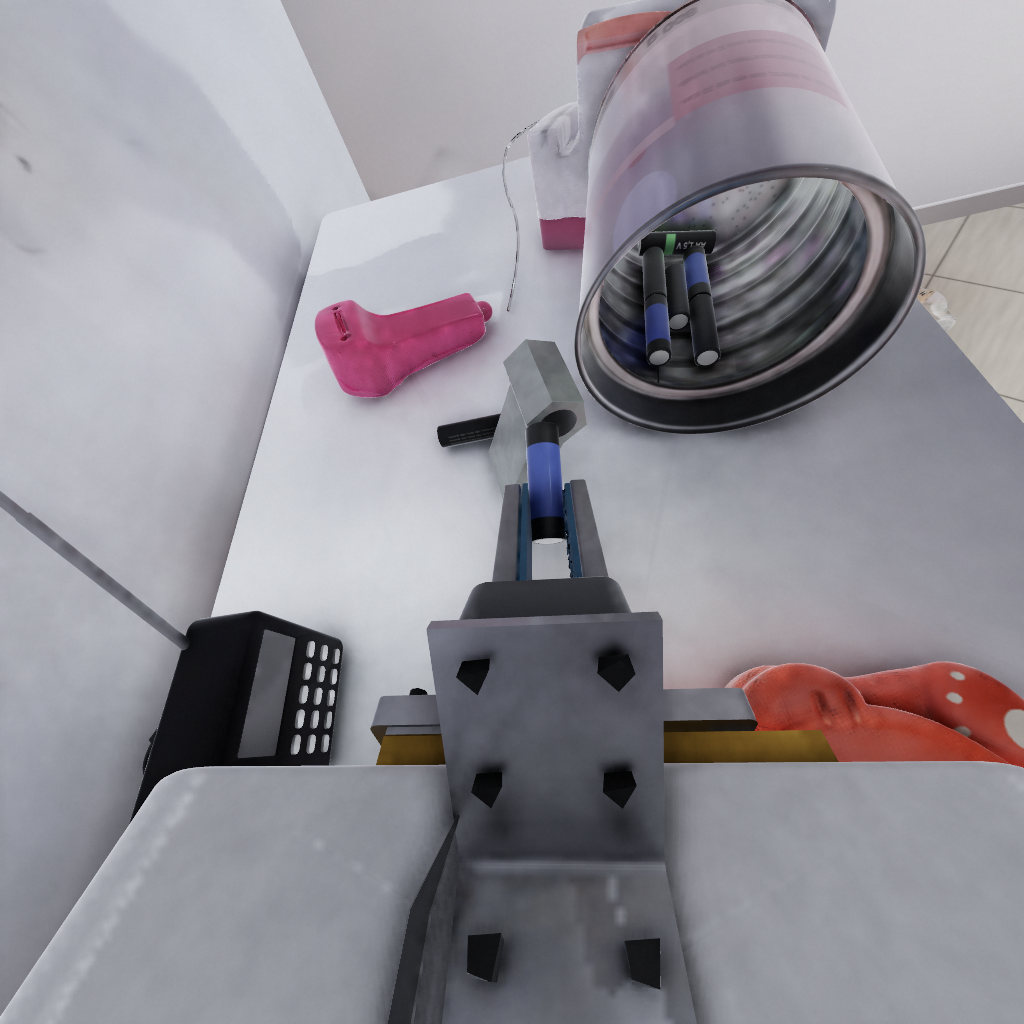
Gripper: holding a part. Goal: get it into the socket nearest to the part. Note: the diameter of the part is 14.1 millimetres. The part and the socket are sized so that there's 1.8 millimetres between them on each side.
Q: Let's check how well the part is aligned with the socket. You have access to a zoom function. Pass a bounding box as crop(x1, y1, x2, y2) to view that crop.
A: crop(460, 370, 620, 530)
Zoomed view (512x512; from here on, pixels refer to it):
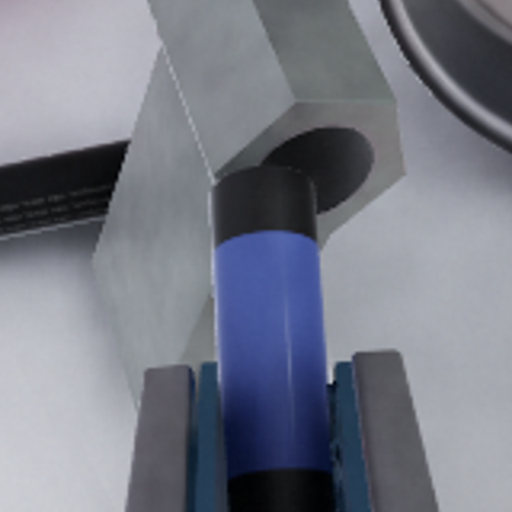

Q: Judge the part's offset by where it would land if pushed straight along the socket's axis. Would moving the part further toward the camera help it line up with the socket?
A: No

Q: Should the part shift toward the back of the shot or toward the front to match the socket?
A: Toward the back

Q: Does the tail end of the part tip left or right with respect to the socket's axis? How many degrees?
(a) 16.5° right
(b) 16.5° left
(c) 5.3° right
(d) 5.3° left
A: b

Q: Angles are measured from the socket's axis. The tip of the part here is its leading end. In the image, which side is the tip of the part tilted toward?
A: Right

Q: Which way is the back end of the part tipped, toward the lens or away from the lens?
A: Away from the lens

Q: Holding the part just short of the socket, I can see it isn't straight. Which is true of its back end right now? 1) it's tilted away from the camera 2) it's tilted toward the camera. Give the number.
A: 1

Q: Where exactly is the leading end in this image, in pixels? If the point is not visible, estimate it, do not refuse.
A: [260, 179]

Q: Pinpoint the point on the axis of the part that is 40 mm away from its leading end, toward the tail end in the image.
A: [278, 467]

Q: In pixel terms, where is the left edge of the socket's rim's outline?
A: [252, 201]

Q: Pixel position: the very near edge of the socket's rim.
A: [297, 134]

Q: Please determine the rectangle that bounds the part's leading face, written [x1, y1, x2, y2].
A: [210, 155, 310, 201]

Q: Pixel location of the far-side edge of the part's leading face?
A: [273, 200]

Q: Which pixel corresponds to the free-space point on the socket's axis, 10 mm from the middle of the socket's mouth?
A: [335, 228]

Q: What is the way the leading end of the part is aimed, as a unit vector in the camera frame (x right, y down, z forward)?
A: [-0.04, -0.96, 0.26]

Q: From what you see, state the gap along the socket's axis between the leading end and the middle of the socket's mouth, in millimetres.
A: 1 mm

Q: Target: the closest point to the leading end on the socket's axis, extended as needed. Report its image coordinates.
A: [315, 182]

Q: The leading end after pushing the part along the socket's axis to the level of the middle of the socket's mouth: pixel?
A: [257, 171]
